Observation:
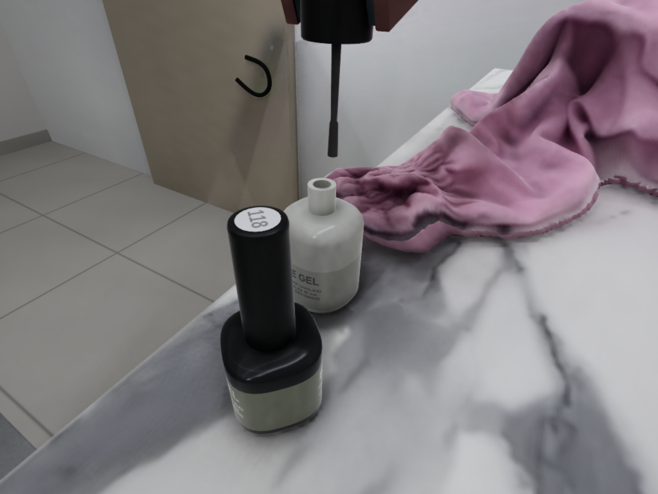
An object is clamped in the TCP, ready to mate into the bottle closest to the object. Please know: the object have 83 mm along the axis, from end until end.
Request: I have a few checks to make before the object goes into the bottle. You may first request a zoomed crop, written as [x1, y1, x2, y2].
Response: [260, 40, 410, 190]
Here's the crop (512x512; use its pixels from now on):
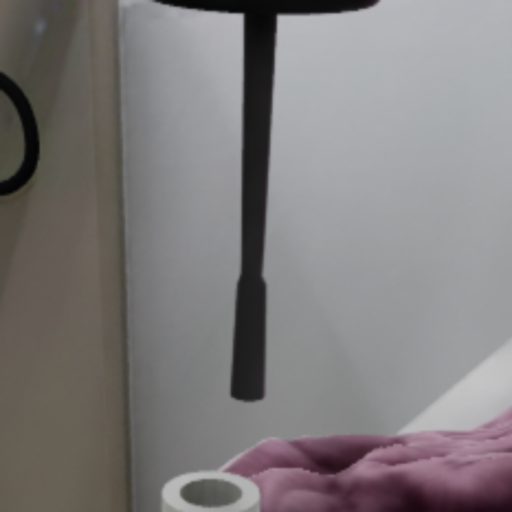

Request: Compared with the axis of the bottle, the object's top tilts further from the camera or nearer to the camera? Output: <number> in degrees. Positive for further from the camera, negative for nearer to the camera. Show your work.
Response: If it were straight, the object would be seen about 68° from end-on
It's seen about 68° from end-on
Its top leans 68 - 68 = 0°
=> 0

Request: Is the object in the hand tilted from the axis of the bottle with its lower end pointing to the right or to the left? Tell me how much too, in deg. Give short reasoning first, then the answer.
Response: Lower end at (248, 394)
30 mm back along its center line: (257, 94)
If it were straight, that would be at (256, 94)
The difference has a component of 1.7 px to the right
At about 10.49 px/mm, that's 1.7 / 10.49 = 0.2 mm
Its top leans asin(0.2 / 30) = 0° that way
=> 0°

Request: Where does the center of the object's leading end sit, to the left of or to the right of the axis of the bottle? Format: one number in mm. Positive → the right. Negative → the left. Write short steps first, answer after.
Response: Lower end at (248, 394), bottle at (211, 492)
Gap along the axis ≈ 11.2 mm
Pushed straight in, it lands at (245, 487)
Its miss has a component of 34.3 px to the right
Scale that way ≈ 8.78 px/mm
Offset = 34.3 / 8.78 = 3.9 mm
=> 3.9

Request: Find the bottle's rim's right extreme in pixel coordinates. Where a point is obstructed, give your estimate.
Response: (242, 493)

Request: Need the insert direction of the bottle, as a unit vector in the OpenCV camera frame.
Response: [-0.02, 0.81, 0.59]

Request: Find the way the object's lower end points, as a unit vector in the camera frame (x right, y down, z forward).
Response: [-0.03, 0.81, 0.59]
